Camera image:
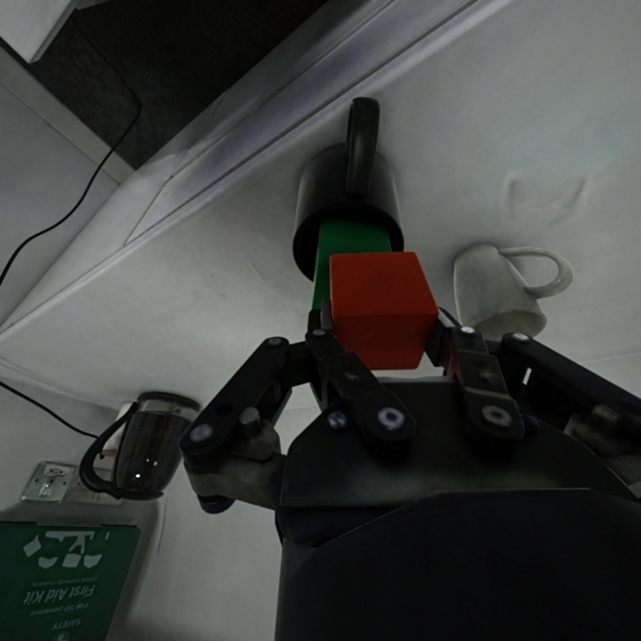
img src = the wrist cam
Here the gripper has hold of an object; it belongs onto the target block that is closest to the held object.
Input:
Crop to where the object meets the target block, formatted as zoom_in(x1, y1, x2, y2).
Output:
zoom_in(290, 150, 510, 370)
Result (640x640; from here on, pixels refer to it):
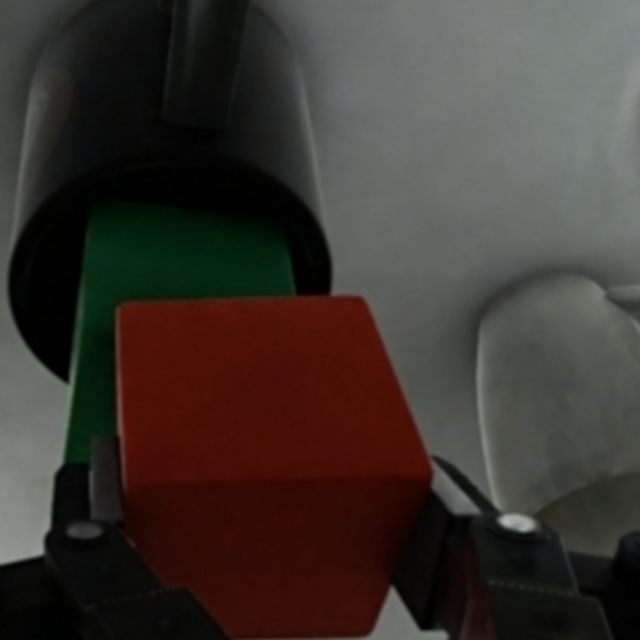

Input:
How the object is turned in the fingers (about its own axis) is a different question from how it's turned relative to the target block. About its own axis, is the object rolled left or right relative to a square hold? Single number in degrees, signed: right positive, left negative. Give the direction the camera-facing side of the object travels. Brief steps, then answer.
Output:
Across its leading end, its midline runs from (117,393) to (342,386)
Square in the fingers, that would run from (117,392) to (342,386)
So it's rolled about 1° left
Answer: -1

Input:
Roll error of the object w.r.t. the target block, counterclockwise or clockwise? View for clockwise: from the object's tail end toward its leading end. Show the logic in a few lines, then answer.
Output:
Across its leading end, its midline runs from (117,393) to (342,386)
Matched to the target block, that would run from (118,380) to (338,398)
So it's rolled about 9° counterclockwise
Answer: Counterclockwise

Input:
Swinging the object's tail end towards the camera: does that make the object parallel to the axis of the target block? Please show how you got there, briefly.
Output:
Leading end at (229,389)
50 mm back along its center line: (262,571)
If it were straight, that would be at (244,588)
The difference has a component of 14.4 px towards the camera
At about 2.72 px/mm, that's 14.4 / 2.72 = 5.3 mm
Its tail end leans asin(5.3 / 50) = 6° that way, so its leading end points away from the camera
Answer: No

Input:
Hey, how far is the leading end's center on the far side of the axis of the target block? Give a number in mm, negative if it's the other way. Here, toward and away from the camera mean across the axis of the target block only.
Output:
-14.2

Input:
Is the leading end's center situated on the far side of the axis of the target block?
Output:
No

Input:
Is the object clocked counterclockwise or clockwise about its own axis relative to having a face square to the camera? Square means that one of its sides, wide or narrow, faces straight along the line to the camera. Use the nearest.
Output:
Clockwise

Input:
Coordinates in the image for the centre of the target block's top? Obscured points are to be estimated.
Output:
(173,420)

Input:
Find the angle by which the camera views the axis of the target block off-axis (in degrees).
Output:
49 degrees

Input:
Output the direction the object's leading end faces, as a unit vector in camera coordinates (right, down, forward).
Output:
[0.00, -0.74, 0.67]

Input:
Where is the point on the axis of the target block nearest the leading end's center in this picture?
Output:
(173,434)

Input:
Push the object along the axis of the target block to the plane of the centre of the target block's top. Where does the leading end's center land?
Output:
(228,375)

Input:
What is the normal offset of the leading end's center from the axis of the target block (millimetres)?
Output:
19.4 mm
